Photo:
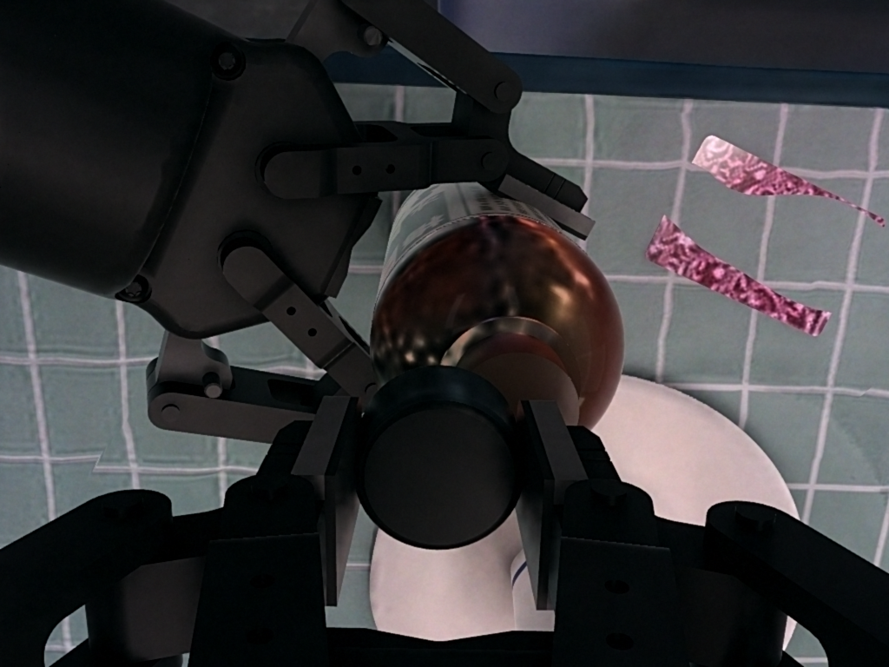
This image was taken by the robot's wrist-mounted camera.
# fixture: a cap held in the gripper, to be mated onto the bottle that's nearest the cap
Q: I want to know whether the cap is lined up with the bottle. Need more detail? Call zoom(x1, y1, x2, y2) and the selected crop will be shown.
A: zoom(170, 237, 600, 667)
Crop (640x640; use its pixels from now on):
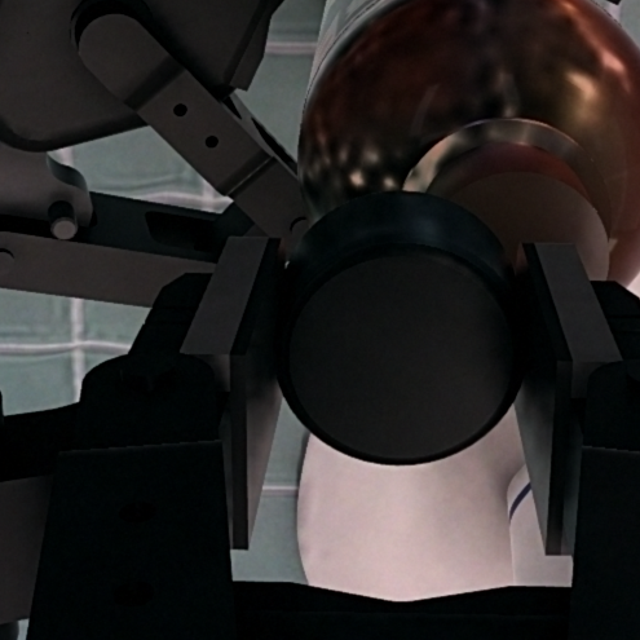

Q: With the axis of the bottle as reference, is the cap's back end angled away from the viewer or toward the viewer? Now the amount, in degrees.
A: 1° away

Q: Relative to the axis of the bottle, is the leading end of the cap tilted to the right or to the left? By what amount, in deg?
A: 1° right

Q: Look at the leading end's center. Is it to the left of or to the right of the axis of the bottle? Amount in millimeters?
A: 15.8 mm left

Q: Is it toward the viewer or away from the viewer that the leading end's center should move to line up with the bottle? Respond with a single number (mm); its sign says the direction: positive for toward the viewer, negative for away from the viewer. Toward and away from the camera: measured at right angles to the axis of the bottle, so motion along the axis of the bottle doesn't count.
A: +1.0

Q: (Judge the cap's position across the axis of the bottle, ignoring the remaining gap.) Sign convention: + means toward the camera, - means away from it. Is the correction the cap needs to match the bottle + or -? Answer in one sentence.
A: The correction is +.
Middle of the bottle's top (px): [515, 261]
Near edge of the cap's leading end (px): [378, 190]
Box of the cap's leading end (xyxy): [282, 189, 517, 405]
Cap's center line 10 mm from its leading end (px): [400, 335]
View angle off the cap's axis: 25°
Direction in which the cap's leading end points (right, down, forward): [-0.01, -0.30, 0.96]
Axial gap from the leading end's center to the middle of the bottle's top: 4.0 mm
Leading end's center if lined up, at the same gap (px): [518, 273]
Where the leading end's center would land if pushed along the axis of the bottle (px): [398, 288]
